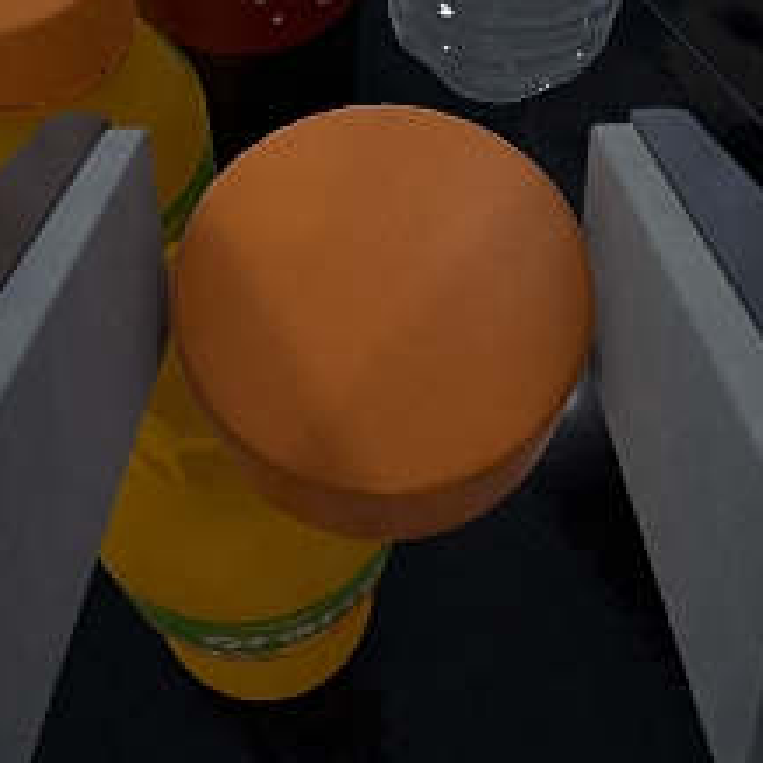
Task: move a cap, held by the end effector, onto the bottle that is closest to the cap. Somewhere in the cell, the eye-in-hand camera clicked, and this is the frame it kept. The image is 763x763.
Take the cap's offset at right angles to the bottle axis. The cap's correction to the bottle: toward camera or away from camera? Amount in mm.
Away from camera, 12.0 mm.

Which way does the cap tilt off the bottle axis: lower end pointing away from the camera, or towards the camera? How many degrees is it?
Away, 4°

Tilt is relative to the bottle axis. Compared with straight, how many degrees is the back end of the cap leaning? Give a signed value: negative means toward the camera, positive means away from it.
-4°

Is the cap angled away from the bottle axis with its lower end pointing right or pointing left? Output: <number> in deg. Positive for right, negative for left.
4

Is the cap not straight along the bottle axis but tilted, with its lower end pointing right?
Yes

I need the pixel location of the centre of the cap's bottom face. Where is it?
(384, 360)

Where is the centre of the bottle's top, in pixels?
(221, 340)

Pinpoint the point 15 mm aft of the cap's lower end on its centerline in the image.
(383, 299)

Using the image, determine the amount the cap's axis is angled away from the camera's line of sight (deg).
18°

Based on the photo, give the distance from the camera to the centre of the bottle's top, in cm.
12.4 cm

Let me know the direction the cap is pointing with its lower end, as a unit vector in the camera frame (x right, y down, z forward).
[-0.02, 0.32, 0.95]

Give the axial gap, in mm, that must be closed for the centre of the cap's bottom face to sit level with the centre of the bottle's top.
21.9 mm

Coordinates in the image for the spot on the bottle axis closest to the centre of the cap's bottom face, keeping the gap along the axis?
(204, 244)

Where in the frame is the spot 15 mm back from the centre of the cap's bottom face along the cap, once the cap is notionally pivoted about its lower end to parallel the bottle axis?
(396, 284)

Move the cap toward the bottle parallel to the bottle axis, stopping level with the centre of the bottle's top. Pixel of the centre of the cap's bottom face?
(371, 438)
